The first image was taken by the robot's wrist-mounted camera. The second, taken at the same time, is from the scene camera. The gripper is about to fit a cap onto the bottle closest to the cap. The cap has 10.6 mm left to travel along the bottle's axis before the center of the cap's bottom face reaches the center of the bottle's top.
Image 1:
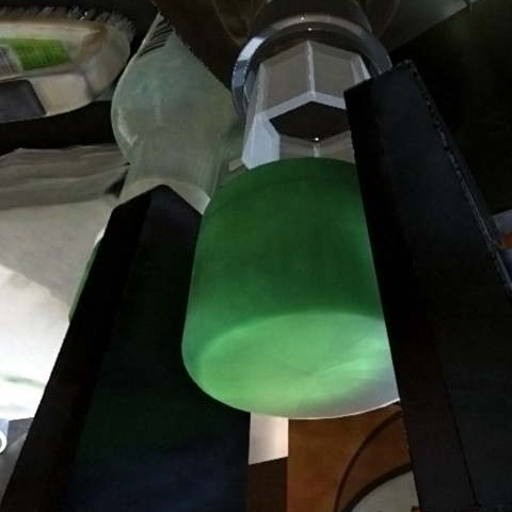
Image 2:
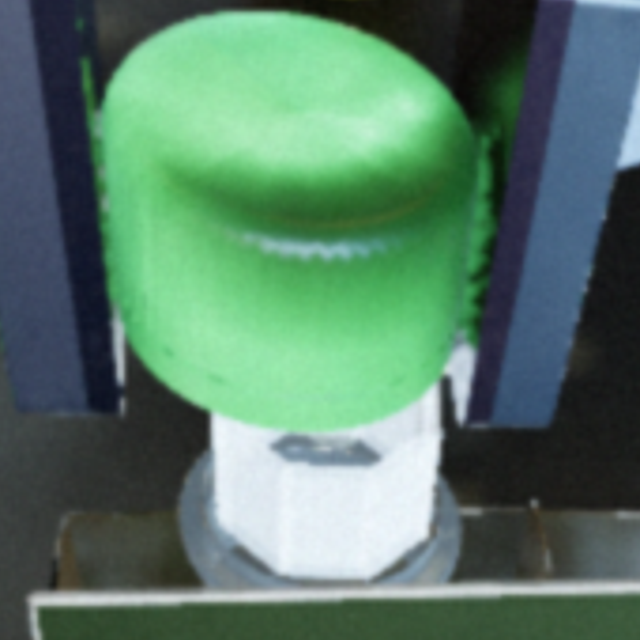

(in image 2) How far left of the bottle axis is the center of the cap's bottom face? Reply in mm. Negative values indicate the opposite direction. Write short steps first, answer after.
Leading end at [291, 311], bottle at [328, 393]
Gap along the axis ≈ 10.6 mm
Pushed straight on, it lands at [289, 411]
Its miss has a component of 38.5 px left
Scale that way ≈ 11.98 px/mm
Offset = 38.5 / 11.98 = 3.2 mm
Answer: 3.2
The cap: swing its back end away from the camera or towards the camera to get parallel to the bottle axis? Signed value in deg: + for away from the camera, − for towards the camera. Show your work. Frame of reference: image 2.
If it were straight, the cap would be seen about 49° from end-on
It's seen about 48° from end-on
Its back end leans 49 - 48 = 1° towards the camera, so its leading end points away from the camera
Answer: 1
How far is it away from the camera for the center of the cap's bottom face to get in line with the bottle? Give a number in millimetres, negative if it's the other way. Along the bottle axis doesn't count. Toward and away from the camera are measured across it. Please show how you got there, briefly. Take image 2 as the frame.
Image 2: leading end at [291, 311], bottle at [328, 393]
Image 1: leading end at [305, 233], bottle at [316, 154]
Let g be the gap along the axis, d the offset away from image 2's camera, and s the offset to the right in image 2
s ≈ -3.2 mm
In image 2 it looks 5.8 mm out along the axis: 0.72 g + 0.69 d + 0.01 s = 5.8
In image 1 it looks 9.6 mm out along the axis: 0.65 g - 0.7 d - 0.28 s = 9.6
Solving: g = 10.6 mm, d = -2.6 mm
Answer: 2.6
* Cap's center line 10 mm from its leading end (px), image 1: [309, 306]
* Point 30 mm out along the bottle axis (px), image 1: [332, 381]
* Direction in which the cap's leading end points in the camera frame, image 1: [-0.01, -0.63, 0.77]
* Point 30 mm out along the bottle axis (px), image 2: [345, 61]
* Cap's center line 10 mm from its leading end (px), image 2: [294, 202]
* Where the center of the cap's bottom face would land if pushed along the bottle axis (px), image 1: [303, 174]
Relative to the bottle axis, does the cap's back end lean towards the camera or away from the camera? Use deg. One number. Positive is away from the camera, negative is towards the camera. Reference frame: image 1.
1
